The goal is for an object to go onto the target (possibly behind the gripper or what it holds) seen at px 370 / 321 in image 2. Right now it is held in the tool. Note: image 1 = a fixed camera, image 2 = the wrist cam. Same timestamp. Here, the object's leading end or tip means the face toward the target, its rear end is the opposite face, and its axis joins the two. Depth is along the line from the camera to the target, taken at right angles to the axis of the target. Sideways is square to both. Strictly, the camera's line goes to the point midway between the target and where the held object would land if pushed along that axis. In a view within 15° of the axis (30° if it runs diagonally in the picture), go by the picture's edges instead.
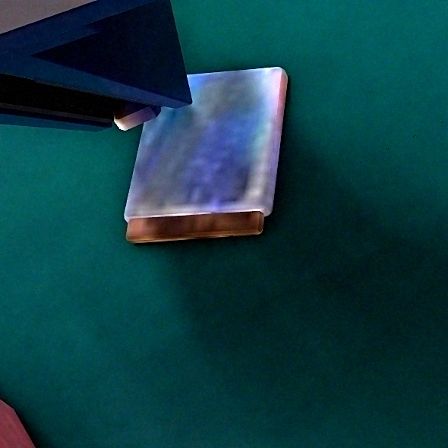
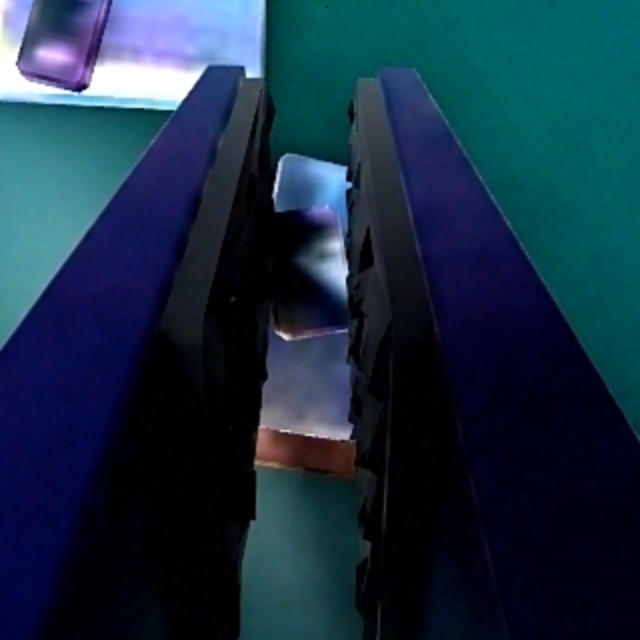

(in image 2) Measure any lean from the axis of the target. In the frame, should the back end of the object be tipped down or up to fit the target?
down
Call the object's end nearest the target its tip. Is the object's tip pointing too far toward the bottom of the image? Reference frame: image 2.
Yes
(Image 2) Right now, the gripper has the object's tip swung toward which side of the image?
Right
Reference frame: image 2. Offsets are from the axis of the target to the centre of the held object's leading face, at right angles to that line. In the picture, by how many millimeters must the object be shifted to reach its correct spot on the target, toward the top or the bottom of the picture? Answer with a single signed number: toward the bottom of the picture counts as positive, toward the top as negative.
+4 mm
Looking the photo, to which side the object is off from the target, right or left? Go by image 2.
Left
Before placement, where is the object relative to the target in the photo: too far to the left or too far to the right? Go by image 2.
It's too far to the left.
